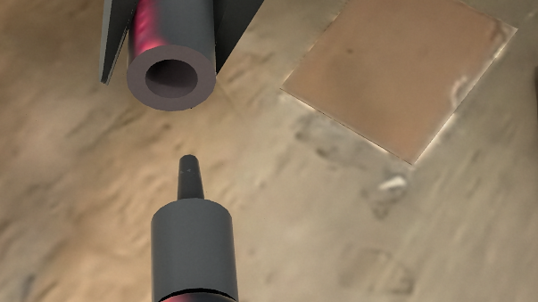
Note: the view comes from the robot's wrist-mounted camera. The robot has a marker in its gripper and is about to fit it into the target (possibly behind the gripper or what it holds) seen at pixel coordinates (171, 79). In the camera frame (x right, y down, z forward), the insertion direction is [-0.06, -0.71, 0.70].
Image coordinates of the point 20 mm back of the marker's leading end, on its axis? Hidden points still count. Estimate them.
(193, 267)
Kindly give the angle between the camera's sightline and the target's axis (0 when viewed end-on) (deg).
42°
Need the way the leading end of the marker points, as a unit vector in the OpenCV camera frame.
[-0.08, -0.73, 0.68]
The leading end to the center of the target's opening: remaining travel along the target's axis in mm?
23 mm
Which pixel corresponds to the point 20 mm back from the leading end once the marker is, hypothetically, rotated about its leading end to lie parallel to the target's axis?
(189, 265)
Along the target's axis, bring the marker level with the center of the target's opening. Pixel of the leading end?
(187, 58)
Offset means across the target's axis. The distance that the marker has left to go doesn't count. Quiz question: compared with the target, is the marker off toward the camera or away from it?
Toward it
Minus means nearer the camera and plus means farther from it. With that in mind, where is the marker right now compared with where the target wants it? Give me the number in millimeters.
-5 mm
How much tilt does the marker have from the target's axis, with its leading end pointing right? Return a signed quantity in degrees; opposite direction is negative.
-1
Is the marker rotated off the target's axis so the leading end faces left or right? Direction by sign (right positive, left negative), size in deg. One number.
-1
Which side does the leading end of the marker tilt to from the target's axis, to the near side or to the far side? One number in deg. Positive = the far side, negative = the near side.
-1
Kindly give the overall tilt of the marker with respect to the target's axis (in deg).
2°
